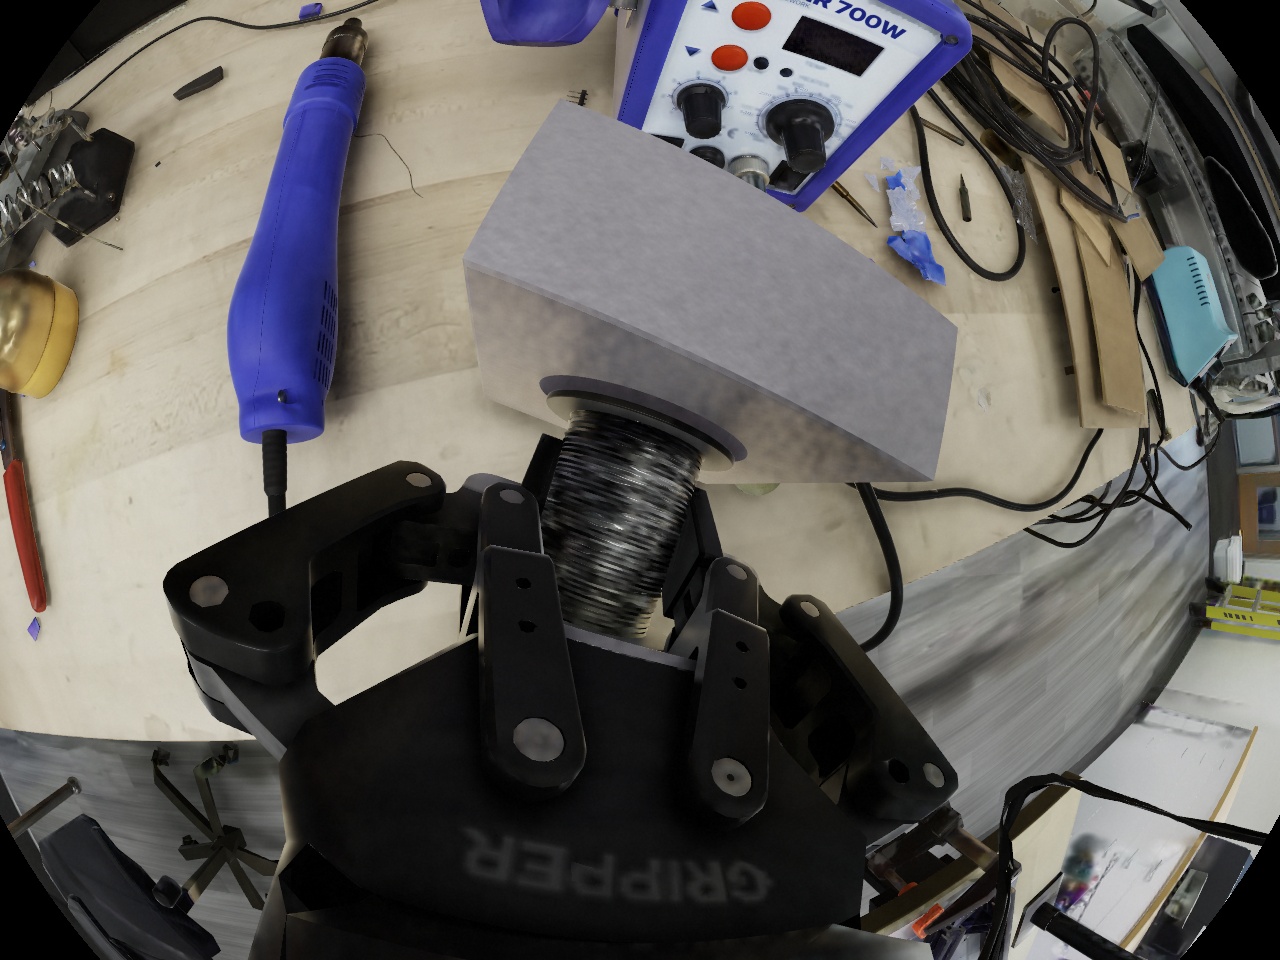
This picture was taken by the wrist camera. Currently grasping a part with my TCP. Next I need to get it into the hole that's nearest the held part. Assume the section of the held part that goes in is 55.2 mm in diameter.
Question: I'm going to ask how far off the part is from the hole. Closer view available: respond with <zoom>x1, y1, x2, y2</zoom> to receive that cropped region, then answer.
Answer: <zoom>400, 320, 780, 700</zoom>
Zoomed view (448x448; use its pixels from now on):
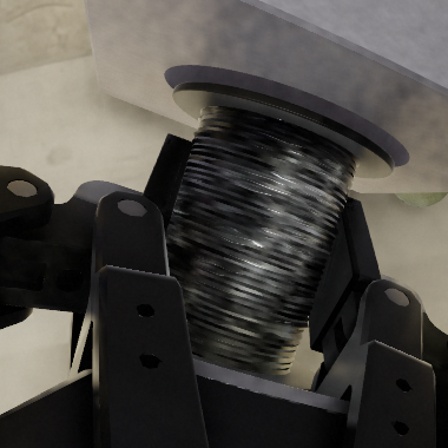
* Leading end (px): (283, 130)
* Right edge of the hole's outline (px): (404, 164)
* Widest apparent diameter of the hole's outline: 260 px
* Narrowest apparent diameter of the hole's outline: 57 px
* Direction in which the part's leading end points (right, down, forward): [0.33, -0.94, 0.11]
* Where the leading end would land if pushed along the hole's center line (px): (284, 126)
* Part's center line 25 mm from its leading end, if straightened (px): (248, 230)
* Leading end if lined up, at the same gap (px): (284, 124)

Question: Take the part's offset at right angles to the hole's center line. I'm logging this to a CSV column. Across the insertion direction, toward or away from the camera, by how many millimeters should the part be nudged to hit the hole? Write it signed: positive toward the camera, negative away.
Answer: 6.3

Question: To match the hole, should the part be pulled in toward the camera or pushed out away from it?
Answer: Pulled in

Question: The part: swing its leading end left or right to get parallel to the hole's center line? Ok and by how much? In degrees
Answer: 0°

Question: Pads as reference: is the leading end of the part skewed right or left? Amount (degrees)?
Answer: 1° right

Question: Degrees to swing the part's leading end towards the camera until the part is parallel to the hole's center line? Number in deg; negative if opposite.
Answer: 0
